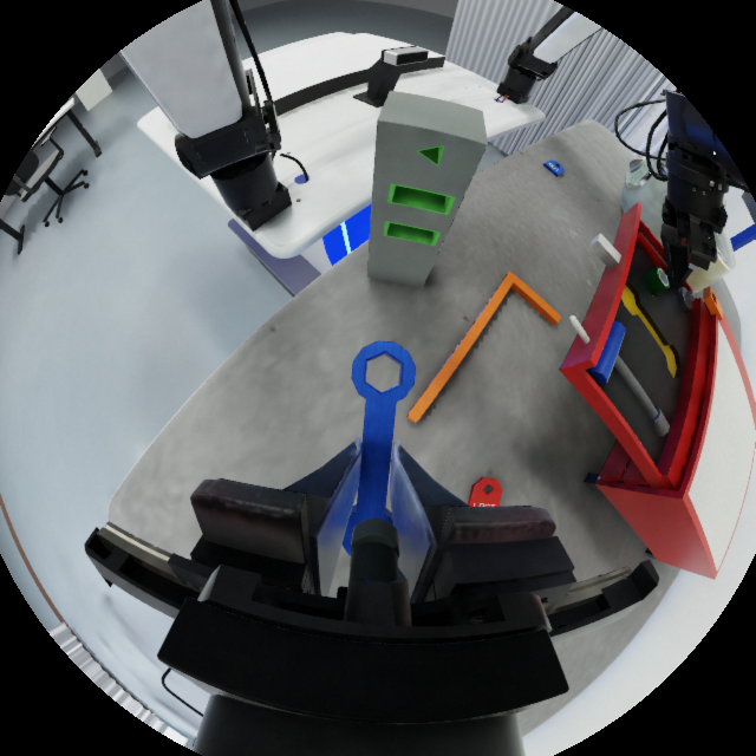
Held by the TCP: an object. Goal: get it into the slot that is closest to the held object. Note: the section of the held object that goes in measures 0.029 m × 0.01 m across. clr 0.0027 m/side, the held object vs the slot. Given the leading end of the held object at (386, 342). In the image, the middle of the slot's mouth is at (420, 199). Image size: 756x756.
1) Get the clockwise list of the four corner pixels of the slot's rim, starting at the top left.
(394, 185), (450, 197), (444, 213), (391, 202)
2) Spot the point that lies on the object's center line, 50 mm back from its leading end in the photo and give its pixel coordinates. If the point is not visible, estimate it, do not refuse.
(376, 447)
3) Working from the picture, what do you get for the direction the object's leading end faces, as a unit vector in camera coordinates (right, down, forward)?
[0.09, -1.00, 0.02]
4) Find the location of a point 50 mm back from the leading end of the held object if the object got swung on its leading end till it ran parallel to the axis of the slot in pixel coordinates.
(367, 448)
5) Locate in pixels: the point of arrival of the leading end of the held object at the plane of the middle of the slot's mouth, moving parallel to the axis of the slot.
(411, 197)
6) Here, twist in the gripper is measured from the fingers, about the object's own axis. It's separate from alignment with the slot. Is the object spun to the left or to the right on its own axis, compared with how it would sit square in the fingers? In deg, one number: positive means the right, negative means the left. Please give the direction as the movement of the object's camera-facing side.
1
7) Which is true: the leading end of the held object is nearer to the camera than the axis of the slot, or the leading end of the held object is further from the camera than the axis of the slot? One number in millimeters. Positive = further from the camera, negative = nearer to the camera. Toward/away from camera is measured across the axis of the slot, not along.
0.2
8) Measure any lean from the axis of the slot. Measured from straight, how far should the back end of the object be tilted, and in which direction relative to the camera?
8°, toward the camera
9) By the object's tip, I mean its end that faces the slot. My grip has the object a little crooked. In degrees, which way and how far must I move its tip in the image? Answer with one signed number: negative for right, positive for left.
-4°
